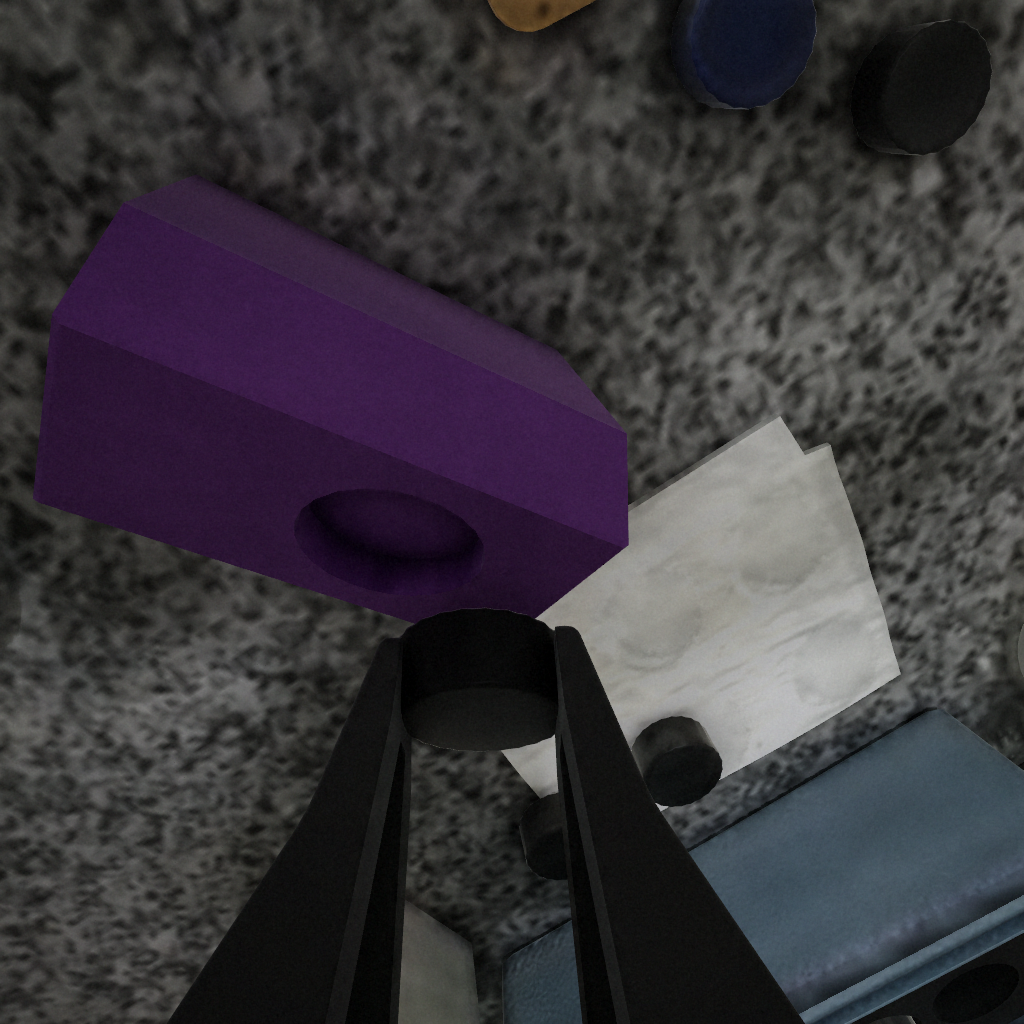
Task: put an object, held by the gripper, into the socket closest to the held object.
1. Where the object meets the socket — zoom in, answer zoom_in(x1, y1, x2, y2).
zoom_in(100, 240, 720, 860)
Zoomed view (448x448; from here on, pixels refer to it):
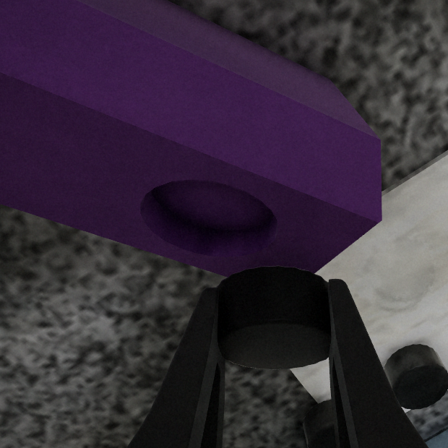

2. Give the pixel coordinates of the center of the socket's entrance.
(209, 221)

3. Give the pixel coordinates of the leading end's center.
(274, 293)

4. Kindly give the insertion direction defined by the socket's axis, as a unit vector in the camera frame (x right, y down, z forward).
[0.07, -0.80, 0.60]

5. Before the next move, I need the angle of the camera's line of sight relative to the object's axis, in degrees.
62 degrees

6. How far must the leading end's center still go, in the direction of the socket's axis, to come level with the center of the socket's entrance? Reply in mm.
13 mm

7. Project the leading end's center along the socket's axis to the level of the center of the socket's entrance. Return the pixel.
(279, 246)

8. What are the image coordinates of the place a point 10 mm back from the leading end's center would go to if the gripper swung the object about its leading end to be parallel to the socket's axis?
(269, 335)

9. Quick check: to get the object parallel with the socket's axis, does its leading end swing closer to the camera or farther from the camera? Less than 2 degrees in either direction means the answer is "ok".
ok

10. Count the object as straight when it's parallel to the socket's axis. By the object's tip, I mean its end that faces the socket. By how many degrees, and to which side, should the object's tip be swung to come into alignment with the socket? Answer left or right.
7 degrees, right

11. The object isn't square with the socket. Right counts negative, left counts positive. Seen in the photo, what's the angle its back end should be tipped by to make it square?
7°

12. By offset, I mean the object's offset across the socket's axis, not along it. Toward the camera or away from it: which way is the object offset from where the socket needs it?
Away
